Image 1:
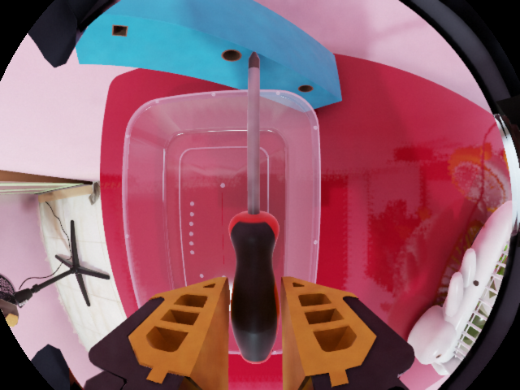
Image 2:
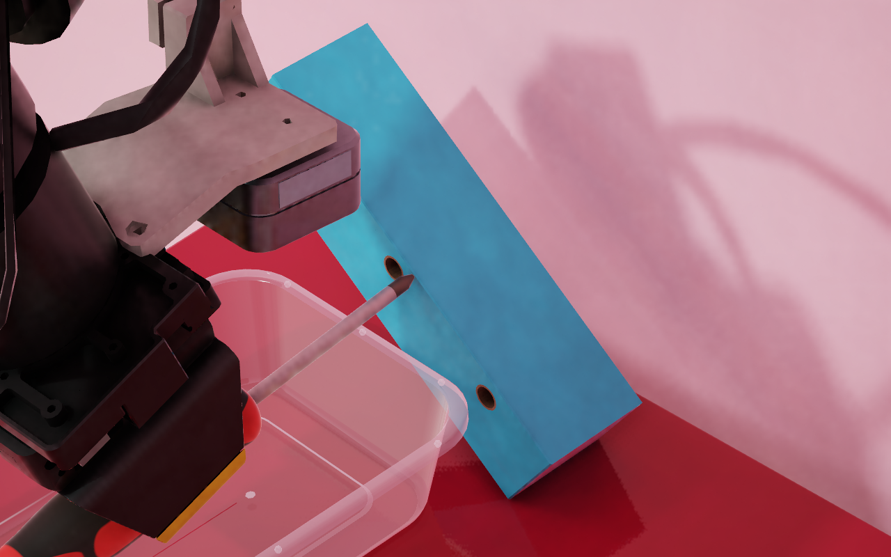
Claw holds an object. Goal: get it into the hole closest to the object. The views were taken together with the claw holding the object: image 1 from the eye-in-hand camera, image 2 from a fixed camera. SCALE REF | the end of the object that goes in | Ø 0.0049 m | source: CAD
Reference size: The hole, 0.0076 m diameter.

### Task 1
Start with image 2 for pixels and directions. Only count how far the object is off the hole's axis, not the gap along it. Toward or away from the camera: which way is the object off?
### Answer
Toward the camera
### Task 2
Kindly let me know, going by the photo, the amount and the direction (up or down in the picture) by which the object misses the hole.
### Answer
Down, 5.0 mm
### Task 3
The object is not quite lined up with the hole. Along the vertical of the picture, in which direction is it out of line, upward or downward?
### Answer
Downward
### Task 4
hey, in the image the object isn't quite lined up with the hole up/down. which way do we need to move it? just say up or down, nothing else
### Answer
up
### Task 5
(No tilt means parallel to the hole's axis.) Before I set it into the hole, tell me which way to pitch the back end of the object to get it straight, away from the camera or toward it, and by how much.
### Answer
Toward the camera by 5°
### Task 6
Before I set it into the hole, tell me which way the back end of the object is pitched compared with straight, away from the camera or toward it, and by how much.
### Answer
Away from the camera by 5°
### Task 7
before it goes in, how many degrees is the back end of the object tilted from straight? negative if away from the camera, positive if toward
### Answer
-5°
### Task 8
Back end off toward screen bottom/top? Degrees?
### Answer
Toward screen bottom, 5°
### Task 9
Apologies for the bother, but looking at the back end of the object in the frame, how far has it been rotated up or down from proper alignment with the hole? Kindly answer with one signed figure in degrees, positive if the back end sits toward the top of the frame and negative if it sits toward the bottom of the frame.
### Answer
-5°
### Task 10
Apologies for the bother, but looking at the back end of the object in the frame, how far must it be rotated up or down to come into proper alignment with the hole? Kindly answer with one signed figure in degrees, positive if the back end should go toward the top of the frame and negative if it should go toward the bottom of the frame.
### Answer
+5°
